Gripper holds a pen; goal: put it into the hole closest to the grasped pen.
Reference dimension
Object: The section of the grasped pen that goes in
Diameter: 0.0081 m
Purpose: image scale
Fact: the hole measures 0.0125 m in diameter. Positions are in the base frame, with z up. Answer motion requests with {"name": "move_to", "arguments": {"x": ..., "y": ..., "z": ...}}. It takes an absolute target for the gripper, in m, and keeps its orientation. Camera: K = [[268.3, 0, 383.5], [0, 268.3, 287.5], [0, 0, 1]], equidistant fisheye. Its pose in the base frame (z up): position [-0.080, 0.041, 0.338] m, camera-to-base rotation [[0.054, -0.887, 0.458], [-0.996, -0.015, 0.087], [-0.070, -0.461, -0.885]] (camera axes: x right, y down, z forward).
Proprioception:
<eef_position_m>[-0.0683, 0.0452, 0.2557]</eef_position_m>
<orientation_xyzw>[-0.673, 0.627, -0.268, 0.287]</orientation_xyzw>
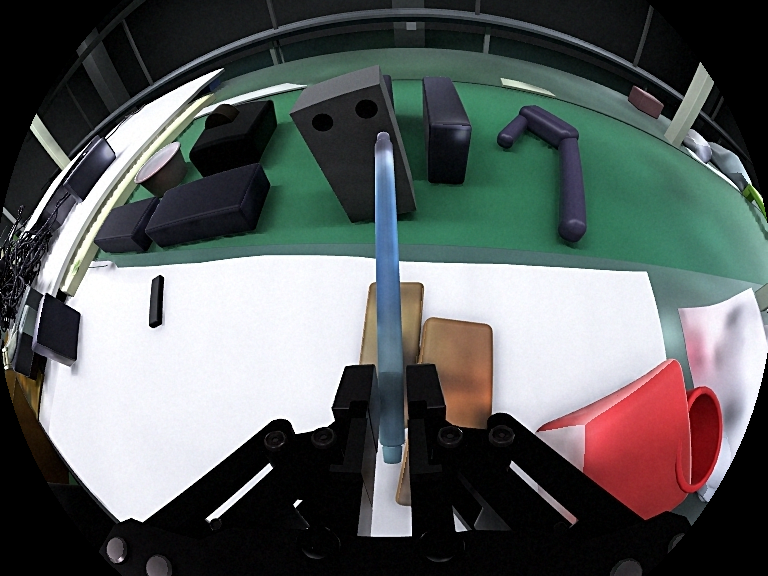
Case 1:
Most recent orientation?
[-0.673, 0.627, -0.268, 0.287]
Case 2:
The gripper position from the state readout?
[-0.0683, 0.0452, 0.2557]
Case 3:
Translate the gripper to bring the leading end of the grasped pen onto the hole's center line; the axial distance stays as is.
{"name": "move_to", "arguments": {"x": -0.0689, "y": 0.0537, "z": 0.2578}}
